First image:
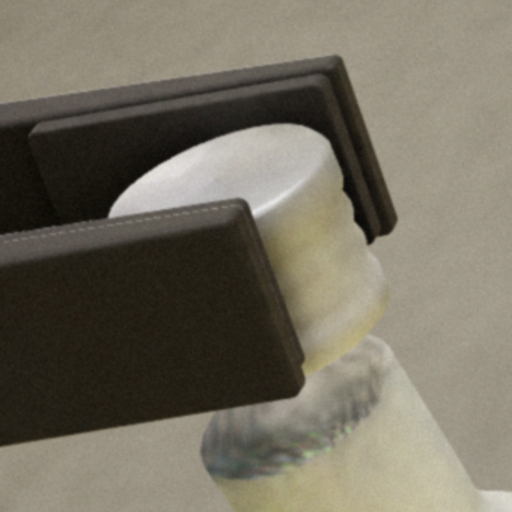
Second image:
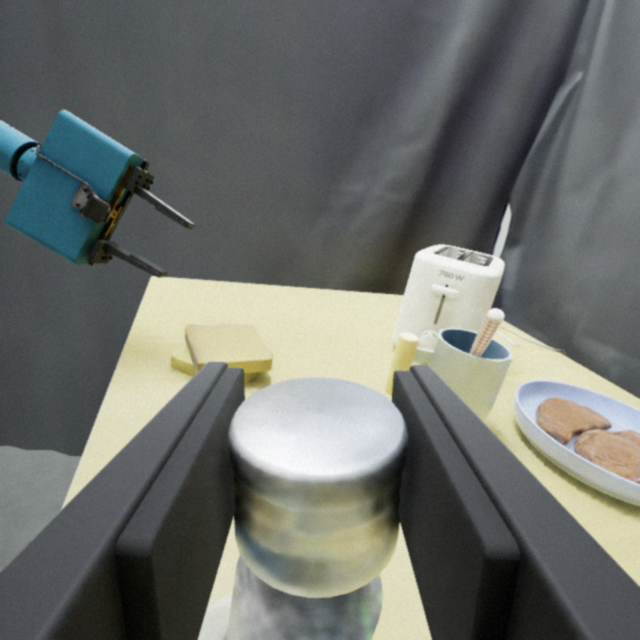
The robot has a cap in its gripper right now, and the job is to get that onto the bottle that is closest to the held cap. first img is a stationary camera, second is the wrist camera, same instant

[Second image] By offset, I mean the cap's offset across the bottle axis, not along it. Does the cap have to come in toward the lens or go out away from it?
in
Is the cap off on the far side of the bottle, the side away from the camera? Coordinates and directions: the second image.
Yes
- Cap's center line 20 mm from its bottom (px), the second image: (318, 426)
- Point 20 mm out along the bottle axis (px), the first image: (218, 284)
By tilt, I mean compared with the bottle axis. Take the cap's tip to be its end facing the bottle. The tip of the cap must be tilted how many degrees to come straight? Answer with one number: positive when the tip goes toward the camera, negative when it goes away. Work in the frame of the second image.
-3°
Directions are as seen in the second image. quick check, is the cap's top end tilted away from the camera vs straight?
yes
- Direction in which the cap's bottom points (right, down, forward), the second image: [-0.02, 0.95, 0.30]
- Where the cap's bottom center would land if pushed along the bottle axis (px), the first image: (319, 398)
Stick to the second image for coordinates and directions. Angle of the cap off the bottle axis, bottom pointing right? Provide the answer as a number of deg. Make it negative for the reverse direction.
9
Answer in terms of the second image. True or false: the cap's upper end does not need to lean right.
false
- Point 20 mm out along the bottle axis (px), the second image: (329, 494)
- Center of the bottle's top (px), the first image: (297, 406)
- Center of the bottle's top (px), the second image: (309, 575)
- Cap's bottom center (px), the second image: (316, 522)
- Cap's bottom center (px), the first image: (281, 339)
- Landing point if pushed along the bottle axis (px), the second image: (308, 558)
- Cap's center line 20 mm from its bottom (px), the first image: (220, 197)
